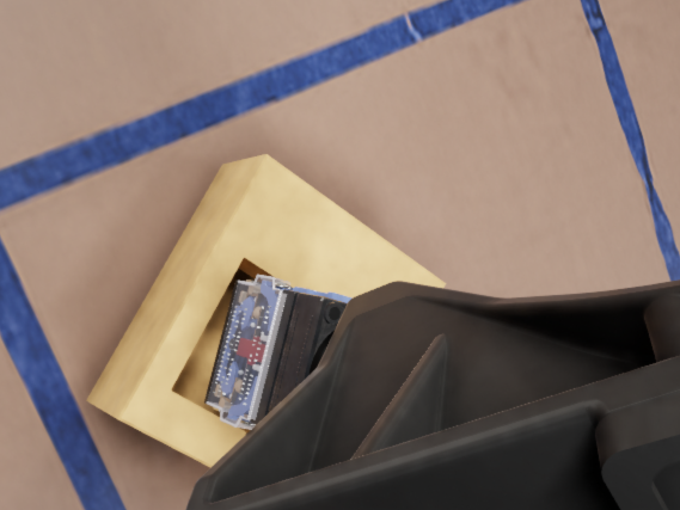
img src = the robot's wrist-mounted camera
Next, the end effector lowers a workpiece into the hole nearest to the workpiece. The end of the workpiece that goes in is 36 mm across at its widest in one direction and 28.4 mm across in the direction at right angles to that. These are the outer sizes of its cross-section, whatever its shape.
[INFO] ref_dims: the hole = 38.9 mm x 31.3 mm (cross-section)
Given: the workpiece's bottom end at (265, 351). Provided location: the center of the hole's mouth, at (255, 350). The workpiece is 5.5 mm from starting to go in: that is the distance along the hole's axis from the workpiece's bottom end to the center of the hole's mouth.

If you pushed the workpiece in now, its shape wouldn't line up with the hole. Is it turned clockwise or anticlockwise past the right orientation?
It's turned anticlockwise past it.

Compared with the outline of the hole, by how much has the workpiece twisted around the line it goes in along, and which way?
Anticlockwise, 16°.

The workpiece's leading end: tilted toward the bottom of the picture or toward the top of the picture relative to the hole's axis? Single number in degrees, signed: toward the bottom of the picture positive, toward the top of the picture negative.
-2

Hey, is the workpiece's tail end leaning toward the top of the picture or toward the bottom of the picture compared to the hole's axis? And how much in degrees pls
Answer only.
Down, 2 deg

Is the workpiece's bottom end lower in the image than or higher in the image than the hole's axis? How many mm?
0 mm

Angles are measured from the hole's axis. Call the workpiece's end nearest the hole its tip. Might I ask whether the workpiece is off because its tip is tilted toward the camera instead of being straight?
Yes

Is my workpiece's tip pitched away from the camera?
No.

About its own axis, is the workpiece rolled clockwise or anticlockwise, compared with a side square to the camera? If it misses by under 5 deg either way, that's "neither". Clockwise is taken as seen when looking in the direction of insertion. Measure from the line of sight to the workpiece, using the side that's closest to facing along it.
neither

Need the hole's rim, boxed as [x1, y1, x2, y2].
[170, 257, 332, 443]

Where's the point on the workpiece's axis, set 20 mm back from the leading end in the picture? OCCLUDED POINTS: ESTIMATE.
(309, 364)

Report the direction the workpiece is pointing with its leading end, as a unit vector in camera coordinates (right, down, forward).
[-0.56, -0.04, 0.82]

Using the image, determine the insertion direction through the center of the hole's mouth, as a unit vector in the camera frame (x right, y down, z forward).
[-0.48, 0.03, 0.88]

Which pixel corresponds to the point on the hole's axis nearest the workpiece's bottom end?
(264, 352)

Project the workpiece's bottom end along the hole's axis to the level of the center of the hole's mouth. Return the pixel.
(256, 349)

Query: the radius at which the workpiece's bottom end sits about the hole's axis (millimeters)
1 mm
